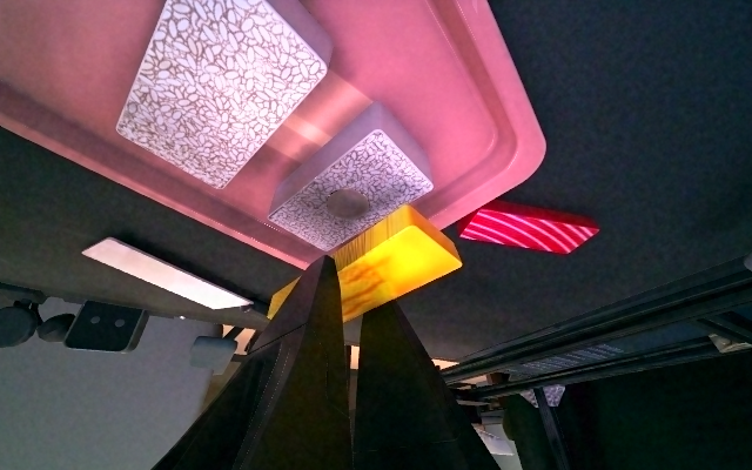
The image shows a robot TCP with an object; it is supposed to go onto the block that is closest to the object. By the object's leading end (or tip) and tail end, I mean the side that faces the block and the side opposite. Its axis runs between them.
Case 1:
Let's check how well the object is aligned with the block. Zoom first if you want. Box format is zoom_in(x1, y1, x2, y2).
zoom_in(150, 60, 510, 420)
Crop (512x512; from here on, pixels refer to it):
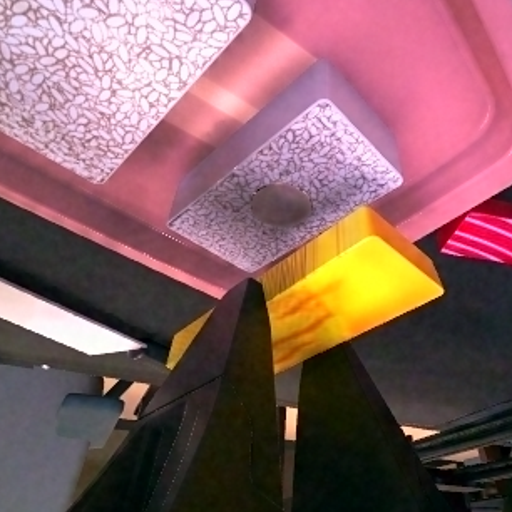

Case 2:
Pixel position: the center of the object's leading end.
x=288, y=301

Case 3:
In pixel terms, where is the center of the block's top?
x=278, y=207

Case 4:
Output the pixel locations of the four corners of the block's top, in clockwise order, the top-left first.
x=161, y=226, x=325, y=94, x=410, y=185, x=250, y=276

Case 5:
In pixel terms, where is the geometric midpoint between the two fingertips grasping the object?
x=293, y=311

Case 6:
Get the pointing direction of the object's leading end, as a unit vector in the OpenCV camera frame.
[0.00, -0.73, 0.68]

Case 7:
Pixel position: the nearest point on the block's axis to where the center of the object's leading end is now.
x=271, y=289

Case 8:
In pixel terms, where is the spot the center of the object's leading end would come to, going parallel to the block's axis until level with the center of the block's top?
x=292, y=220

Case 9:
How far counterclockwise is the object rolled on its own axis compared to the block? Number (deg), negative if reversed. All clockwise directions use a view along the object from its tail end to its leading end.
3

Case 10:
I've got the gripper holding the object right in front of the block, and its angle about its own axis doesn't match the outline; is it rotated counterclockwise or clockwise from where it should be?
It's rotated 3° counterclockwise from where it should be.

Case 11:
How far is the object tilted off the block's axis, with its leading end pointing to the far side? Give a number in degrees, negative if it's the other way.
5

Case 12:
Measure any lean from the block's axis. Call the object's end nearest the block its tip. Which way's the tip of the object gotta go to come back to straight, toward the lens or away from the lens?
Toward

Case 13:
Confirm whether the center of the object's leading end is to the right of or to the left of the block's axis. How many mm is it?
right, 4.7 mm

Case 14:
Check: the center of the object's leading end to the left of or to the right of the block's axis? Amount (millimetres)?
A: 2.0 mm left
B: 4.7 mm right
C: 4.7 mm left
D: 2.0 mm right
B

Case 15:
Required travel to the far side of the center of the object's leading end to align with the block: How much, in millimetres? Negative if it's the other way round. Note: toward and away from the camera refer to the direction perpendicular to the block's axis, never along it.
-5.6

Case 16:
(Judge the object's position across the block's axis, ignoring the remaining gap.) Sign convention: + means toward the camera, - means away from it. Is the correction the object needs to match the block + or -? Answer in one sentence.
The correction is +.
